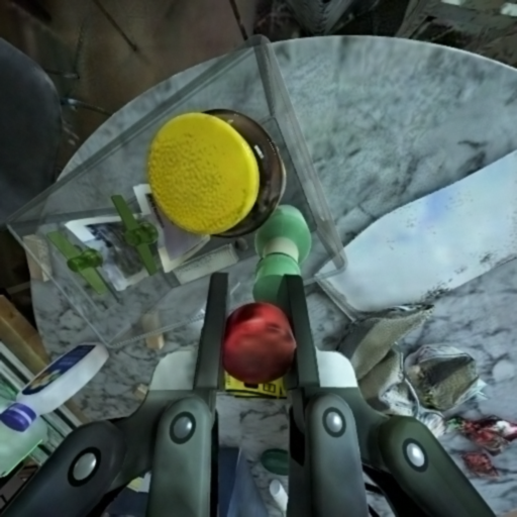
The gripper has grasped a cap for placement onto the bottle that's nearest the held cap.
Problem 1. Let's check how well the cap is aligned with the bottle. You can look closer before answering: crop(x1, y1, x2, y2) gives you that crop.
crop(180, 240, 330, 390)
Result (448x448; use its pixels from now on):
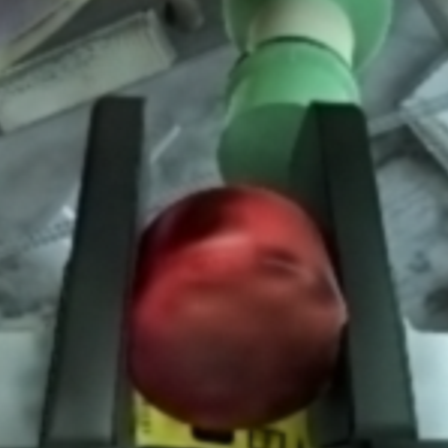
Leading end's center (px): [229, 267]
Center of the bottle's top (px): [283, 163]
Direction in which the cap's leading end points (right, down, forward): [-0.04, -0.35, 0.94]
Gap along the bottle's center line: 24.9 mm
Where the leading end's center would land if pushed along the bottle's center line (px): [253, 161]
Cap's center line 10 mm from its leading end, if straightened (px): [215, 331]
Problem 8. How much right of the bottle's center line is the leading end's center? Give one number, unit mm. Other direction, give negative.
-4.8
